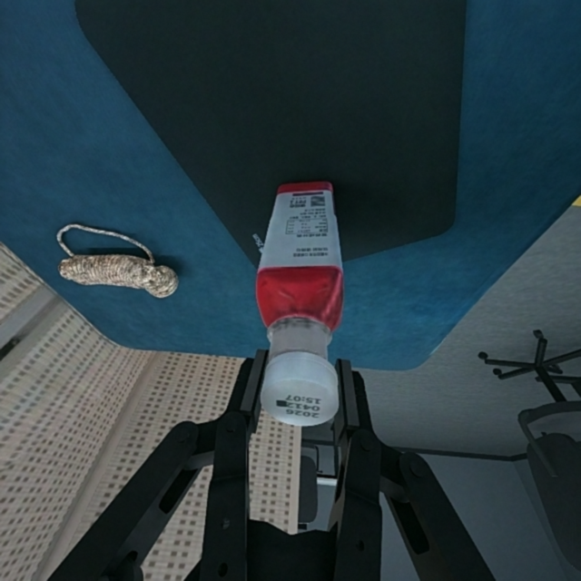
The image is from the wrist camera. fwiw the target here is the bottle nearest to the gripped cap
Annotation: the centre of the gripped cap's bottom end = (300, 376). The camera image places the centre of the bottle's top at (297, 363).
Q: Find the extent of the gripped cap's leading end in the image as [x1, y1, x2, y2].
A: [265, 351, 337, 398]

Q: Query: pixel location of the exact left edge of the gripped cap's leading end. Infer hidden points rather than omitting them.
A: (265, 373)

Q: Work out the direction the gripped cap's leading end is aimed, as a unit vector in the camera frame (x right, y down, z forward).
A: [0.10, -0.53, 0.84]

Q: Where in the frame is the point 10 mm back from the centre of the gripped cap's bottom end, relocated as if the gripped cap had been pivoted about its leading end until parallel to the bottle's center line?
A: (299, 395)

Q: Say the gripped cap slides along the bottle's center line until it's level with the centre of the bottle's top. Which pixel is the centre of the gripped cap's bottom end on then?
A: (301, 365)

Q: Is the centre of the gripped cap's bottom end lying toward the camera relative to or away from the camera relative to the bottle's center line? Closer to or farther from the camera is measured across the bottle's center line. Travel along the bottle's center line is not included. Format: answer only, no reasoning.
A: Away

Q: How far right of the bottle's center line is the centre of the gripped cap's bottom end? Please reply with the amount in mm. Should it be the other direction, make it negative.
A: 2.1

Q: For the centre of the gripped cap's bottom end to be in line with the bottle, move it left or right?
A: Left

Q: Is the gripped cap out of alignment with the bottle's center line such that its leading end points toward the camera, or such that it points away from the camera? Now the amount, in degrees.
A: 15.4° away

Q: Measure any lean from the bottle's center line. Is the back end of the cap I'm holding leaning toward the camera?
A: Yes.
